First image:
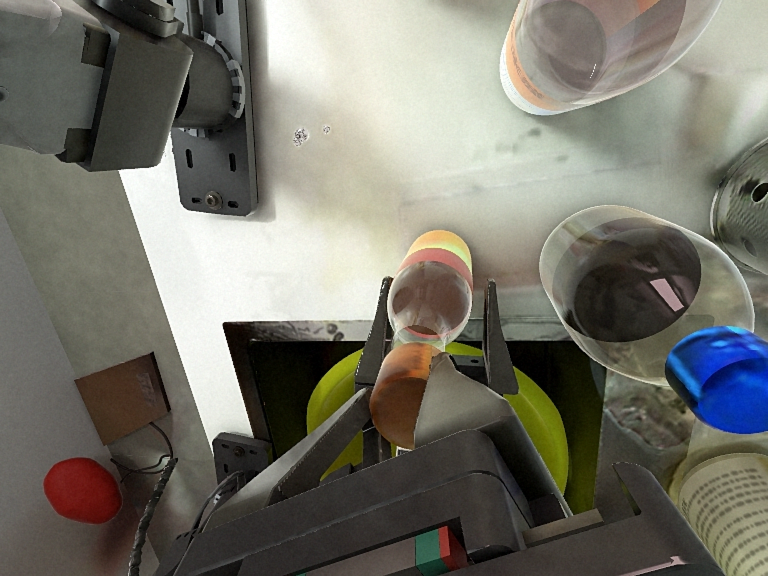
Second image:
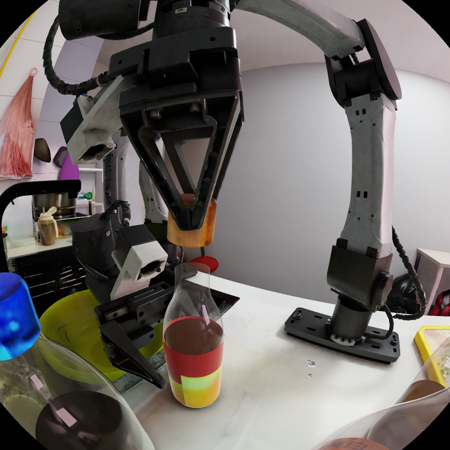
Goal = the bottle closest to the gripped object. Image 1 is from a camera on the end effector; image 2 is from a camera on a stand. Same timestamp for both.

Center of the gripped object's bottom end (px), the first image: (416, 377)
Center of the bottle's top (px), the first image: (417, 349)
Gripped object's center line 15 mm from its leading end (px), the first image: (414, 394)
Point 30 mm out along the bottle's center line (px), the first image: (409, 385)
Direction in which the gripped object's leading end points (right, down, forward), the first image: [0.14, -0.23, 0.96]
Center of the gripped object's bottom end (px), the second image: (190, 238)
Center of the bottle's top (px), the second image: (192, 268)
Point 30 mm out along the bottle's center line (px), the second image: (192, 228)
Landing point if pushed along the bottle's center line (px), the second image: (189, 269)
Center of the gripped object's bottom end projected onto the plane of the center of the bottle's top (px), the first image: (422, 350)
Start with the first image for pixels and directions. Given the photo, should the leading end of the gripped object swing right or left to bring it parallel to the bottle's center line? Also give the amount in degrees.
Right, 2°
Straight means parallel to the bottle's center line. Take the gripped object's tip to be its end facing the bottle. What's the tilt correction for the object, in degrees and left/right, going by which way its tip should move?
2° right
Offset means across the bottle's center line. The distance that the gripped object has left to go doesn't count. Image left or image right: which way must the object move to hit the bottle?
Image left
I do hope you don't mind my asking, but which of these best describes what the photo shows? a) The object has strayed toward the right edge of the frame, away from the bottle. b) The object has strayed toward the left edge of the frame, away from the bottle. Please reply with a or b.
a
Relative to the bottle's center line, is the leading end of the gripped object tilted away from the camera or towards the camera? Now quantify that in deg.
Away, 8°
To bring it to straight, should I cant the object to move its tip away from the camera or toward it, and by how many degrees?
Tip toward the camera, 8°
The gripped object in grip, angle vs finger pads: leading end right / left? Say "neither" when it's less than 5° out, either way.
neither
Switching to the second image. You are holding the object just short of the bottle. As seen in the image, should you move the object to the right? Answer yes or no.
Yes
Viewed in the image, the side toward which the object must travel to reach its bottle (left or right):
Right
